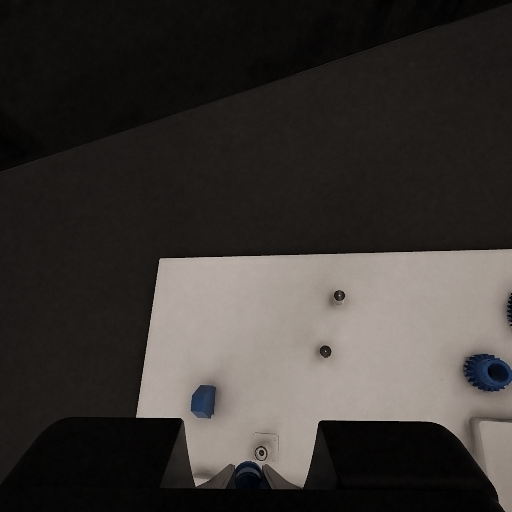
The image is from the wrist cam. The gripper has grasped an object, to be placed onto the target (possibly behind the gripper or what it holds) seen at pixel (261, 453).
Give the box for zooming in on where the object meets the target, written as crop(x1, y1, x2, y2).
crop(200, 400, 310, 510)
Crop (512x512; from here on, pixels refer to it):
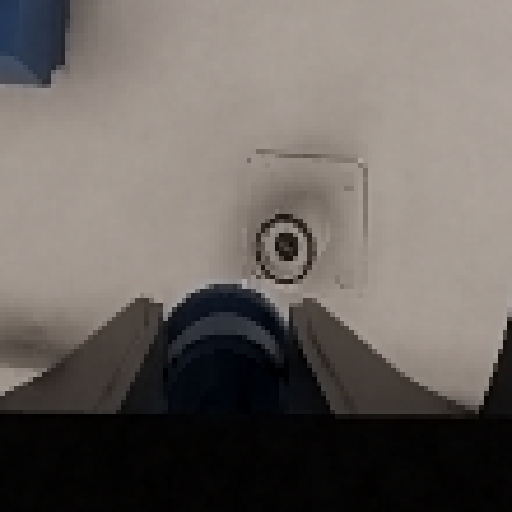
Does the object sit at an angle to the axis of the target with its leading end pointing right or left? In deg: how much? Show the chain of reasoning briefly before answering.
Leading end at [225, 367]
10 mm back along its center line: [224, 401]
If it were straight, that would be at [200, 400]
The difference has a component of 22.8 px right
At about 10.59 px/mm, that's 22.8 / 10.59 = 2.2 mm
Its tail end leans asin(2.2 / 10) = 13° that way, so its leading end points left
Answer: left, 13 degrees
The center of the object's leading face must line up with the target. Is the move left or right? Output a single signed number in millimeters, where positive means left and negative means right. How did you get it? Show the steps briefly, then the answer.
Leading end at [225, 367], target at [284, 250]
Gap along the axis ≈ 63.3 mm
Pushed straight on, it lands at [329, 223]
Its miss has a component of 45.3 px right
Scale that way ≈ 7.18 px/mm
Offset = 45.3 / 7.18 = 6.3 mm
Answer: +6.3
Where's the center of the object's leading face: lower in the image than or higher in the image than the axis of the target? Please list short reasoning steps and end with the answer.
Leading end at [225, 367], target at [284, 250]
Gap along the axis ≈ 63.3 mm
Pushed straight on, it lands at [329, 223]
Its miss has a component of 29.0 px toward the top of the picture
Scale that way ≈ 8.34 px/mm
Offset = 29.0 / 8.34 = 3.5 mm
Answer: higher
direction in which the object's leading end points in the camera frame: [-0.01, 0.34, 0.94]
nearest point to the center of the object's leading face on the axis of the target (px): [162, 404]
